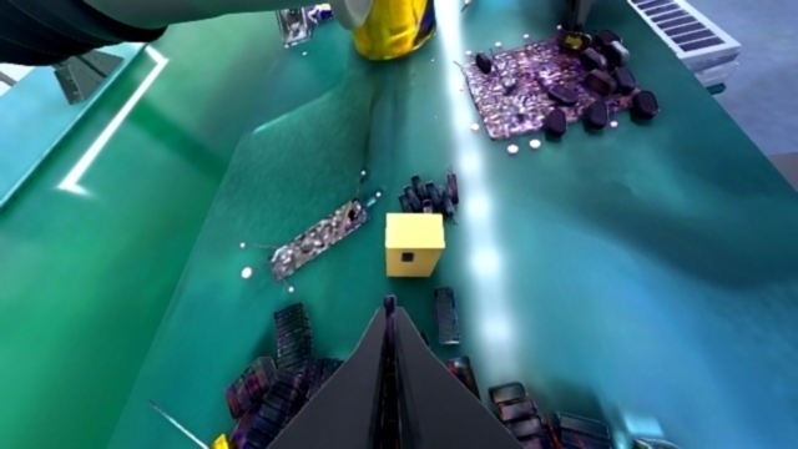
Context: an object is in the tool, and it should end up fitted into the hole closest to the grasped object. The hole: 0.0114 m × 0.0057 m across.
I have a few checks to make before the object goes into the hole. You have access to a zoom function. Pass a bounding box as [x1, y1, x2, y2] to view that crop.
[300, 200, 510, 410]
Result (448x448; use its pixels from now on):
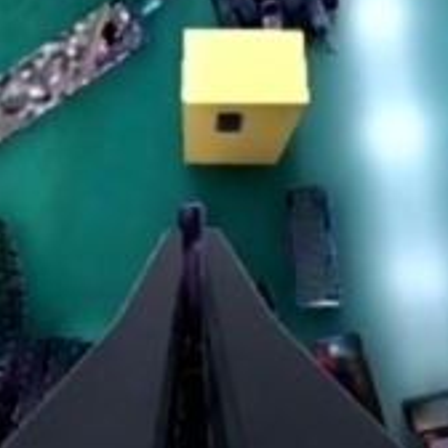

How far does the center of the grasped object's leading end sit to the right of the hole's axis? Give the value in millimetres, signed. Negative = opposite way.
-7.9

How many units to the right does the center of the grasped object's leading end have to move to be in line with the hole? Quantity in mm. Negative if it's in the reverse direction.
7.9

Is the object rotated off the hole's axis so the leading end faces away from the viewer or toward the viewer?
Toward

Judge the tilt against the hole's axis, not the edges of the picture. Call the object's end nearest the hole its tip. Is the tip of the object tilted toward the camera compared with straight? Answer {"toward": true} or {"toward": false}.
{"toward": true}

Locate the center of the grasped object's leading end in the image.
[191, 204]

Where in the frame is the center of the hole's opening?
[229, 122]

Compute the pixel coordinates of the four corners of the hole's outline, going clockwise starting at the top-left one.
[217, 113], [244, 113], [240, 131], [215, 131]

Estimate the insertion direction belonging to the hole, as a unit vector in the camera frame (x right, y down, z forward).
[0.00, -0.88, 0.47]

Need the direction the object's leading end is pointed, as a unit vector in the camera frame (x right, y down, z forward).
[-0.02, -0.93, 0.37]

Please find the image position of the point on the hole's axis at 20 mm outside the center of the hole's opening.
[230, 216]

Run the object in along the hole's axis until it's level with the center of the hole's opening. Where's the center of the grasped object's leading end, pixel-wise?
[193, 122]

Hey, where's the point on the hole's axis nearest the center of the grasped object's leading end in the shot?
[230, 204]

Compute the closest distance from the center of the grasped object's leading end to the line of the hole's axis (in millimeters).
7.9 mm
